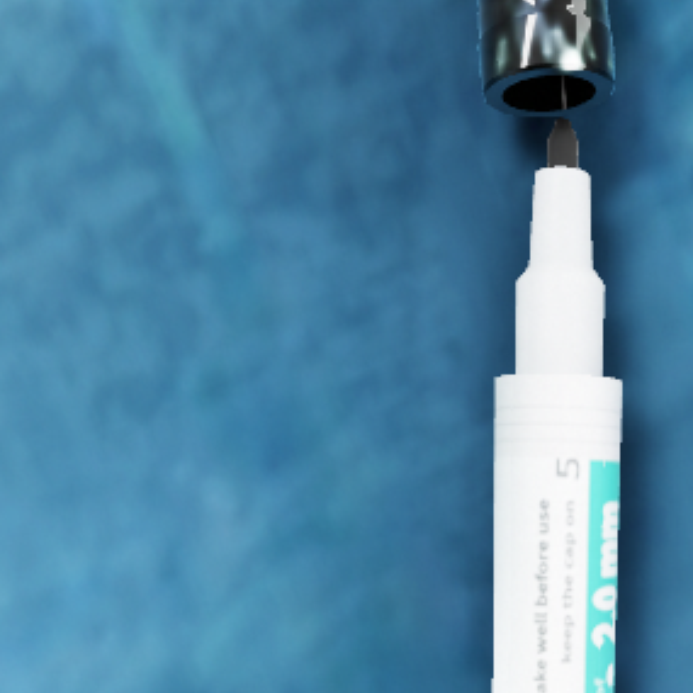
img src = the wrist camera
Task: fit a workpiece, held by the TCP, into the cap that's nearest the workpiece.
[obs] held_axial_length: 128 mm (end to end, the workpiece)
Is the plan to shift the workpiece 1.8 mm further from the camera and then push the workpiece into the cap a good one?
No. That move goes the wrong way. Swing the workpiece's tail end 6 degrees to the right, pivoting on its leading end. Move the workpiece 1.8 mm nearer to the camera. Then guide it straight in.
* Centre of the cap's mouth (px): x=549, y=94
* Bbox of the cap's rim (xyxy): [502, 75, 595, 111]
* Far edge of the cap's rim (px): x=550, y=111
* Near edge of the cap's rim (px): x=547, y=75
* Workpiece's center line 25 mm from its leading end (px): x=559, y=328
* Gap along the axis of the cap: 2.4 mm
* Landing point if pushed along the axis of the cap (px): x=561, y=98
